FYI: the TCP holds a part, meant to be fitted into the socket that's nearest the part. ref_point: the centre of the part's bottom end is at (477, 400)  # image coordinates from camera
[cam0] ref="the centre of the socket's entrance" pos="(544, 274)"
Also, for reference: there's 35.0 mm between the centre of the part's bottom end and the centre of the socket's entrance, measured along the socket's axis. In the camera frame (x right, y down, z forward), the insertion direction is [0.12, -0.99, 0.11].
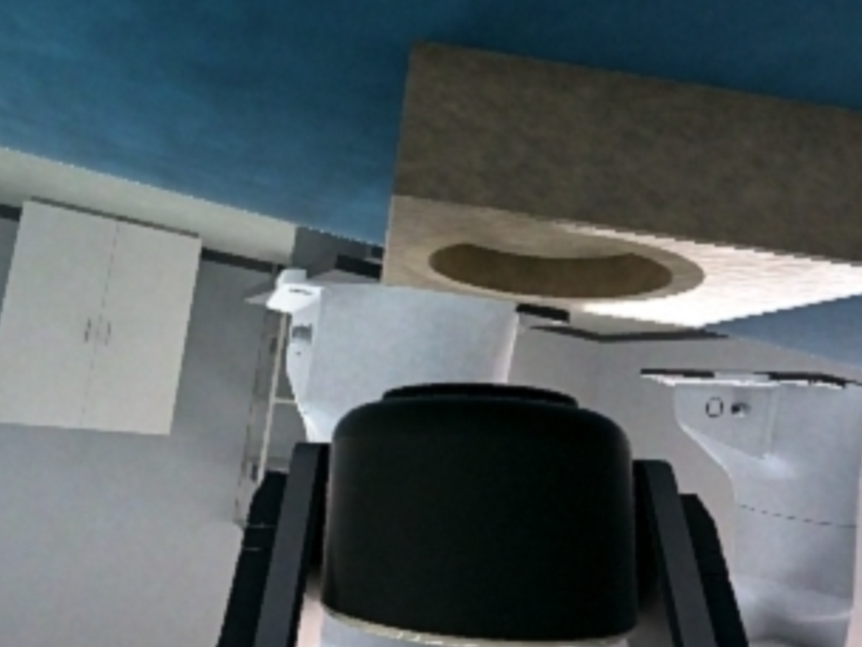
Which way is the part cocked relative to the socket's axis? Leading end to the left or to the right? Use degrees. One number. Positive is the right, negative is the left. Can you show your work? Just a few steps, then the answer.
Leading end at (477, 400)
30 mm back along its center line: (474, 555)
If it were straight, that would be at (461, 549)
The difference has a component of 14.9 px to the right
At about 5.13 px/mm, that's 14.9 / 5.13 = 2.9 mm
Its back end leans asin(2.9 / 30) = 6° that way, so its leading end points to the left
So: -6
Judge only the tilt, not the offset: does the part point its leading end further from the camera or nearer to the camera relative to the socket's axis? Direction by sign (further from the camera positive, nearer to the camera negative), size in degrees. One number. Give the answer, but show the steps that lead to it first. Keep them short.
If it were straight, the part would be seen about 90° from end-on
It's seen about 81° from end-on
Its back end leans 90 - 81 = 9° nearer to the camera, so its leading end points further from the camera
So: 9
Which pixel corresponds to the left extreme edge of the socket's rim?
(428, 264)
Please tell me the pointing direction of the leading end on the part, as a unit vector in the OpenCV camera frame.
[0.05, -0.96, 0.27]
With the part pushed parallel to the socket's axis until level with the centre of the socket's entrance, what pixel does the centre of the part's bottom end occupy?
(495, 236)
